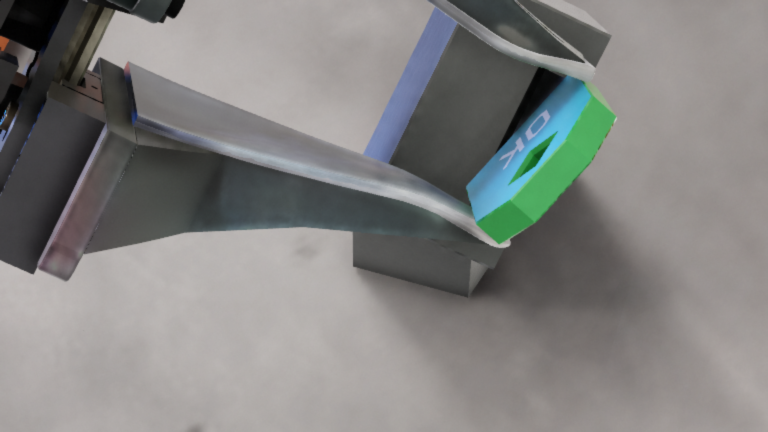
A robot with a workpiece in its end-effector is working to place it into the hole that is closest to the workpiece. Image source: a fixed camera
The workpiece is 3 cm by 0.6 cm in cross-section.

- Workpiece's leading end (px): [531, 138]
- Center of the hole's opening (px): [519, 143]
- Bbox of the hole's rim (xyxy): [468, 65, 570, 220]
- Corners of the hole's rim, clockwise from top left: [539, 65], [570, 80], [500, 220], [468, 206]
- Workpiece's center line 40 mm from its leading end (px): [550, 181]
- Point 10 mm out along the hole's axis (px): [527, 154]
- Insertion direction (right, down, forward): [-0.10, -0.24, 0.97]
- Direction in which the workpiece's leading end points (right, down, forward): [-0.02, -0.21, 0.98]
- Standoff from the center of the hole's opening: 28.2 mm
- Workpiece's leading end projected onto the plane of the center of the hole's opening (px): [509, 107]

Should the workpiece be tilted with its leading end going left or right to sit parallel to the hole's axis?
Left

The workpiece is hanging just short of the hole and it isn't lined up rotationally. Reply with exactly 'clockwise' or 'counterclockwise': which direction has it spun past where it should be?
clockwise

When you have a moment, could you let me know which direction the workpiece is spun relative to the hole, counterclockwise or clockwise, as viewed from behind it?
Clockwise

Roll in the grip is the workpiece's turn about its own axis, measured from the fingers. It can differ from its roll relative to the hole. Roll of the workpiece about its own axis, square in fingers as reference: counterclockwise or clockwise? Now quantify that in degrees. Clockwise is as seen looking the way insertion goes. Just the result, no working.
Clockwise, 15 degrees

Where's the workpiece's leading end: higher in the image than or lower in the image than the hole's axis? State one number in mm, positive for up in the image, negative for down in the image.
7.3

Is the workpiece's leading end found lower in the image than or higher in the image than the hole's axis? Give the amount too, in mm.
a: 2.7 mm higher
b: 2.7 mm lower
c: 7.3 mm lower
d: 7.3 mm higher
d

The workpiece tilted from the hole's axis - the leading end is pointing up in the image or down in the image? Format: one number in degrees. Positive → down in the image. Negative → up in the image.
2

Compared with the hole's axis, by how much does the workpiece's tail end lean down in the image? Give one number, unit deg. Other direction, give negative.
-2
